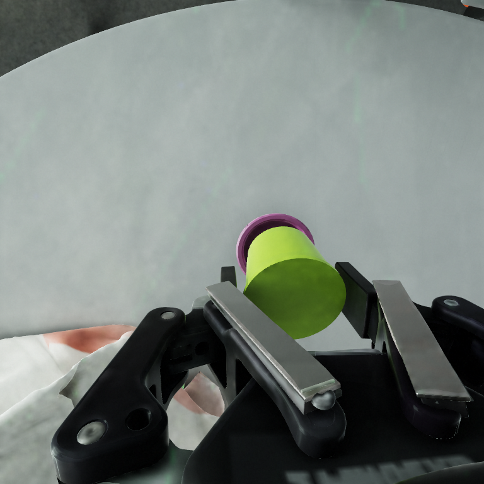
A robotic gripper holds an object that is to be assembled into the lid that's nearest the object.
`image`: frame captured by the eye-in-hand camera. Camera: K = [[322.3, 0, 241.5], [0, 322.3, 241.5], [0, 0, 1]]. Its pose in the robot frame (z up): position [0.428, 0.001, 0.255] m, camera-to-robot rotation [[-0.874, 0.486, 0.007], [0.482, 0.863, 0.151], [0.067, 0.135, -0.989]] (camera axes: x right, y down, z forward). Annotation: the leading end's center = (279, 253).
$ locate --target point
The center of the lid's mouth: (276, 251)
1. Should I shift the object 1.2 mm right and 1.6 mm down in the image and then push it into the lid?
Not yet. Tilt the object's tail end 17° up in the image, pivoting on its leading end. Then make that move, and slide it straight in.
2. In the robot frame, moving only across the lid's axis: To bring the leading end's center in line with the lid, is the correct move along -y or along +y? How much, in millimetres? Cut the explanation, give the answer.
1.9 mm +y
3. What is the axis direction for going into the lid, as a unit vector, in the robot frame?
[0.00, 0.00, -1.00]
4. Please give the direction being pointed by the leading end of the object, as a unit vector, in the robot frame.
[-0.13, -0.27, -0.95]
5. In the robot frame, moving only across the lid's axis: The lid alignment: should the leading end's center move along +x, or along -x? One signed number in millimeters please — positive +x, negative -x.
-0.3
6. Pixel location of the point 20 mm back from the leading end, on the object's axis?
(286, 271)
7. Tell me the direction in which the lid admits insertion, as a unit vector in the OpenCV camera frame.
[-0.07, -0.13, 0.99]
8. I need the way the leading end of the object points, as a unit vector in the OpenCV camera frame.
[-0.08, -0.43, 0.90]
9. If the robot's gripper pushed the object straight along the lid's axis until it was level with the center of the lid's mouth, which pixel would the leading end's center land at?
(274, 248)
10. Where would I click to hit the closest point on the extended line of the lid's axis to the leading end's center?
(281, 256)
